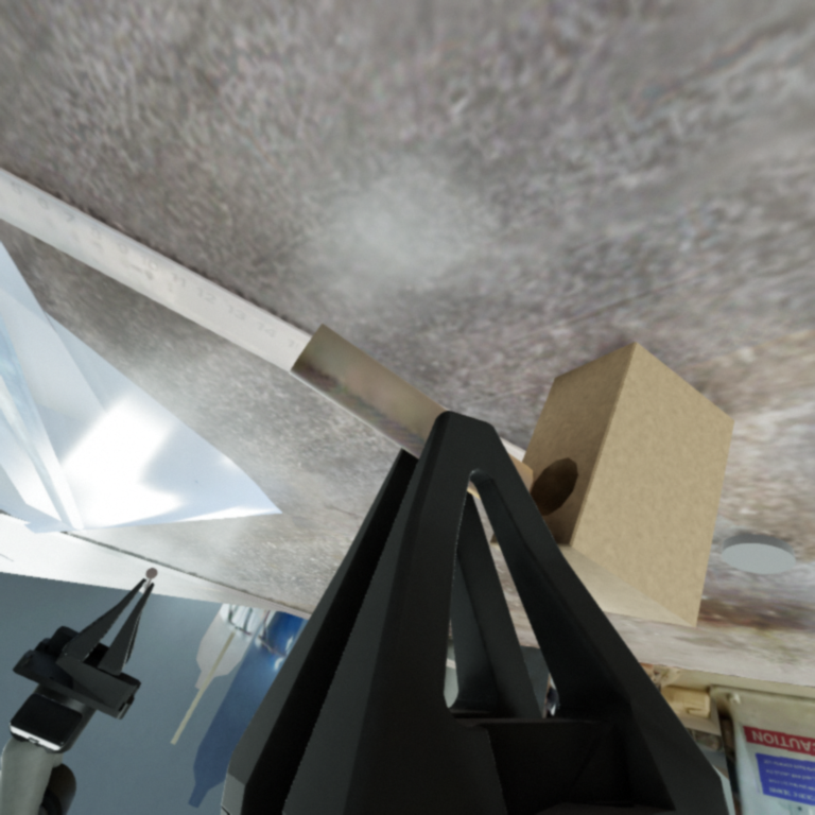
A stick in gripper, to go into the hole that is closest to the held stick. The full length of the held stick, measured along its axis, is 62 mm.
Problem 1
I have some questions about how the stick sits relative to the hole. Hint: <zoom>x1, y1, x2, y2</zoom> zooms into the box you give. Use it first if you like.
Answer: <zoom>280, 320, 630, 670</zoom>
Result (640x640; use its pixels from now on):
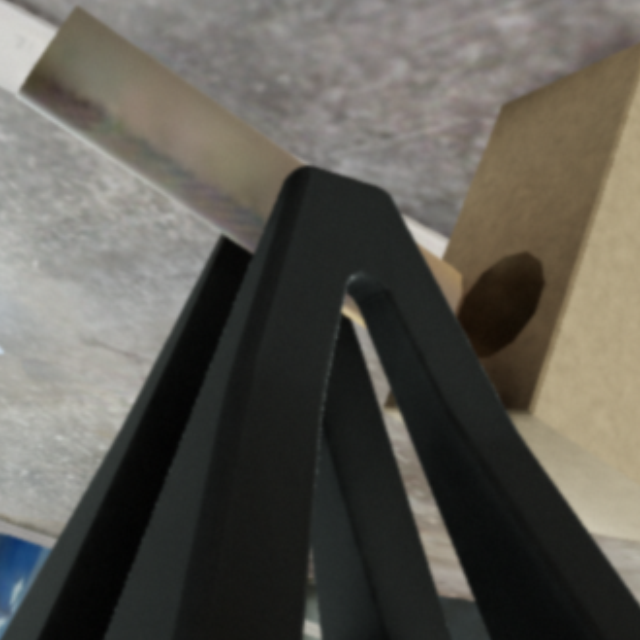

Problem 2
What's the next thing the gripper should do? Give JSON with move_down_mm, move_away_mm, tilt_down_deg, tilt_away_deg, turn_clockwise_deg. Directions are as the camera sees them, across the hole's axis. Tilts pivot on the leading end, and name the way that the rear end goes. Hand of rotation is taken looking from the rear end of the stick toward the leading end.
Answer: {"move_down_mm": -5.8, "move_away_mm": -5.8, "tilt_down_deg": 0, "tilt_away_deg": 0, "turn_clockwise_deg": 0}

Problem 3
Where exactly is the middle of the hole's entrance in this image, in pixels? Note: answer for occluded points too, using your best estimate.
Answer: (497, 305)

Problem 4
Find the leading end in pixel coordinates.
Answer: (427, 309)

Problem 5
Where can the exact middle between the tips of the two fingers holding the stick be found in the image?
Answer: (306, 201)

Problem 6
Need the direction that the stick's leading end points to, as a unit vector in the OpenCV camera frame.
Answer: [0.81, 0.55, 0.21]

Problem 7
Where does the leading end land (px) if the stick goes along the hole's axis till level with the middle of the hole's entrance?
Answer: (454, 328)
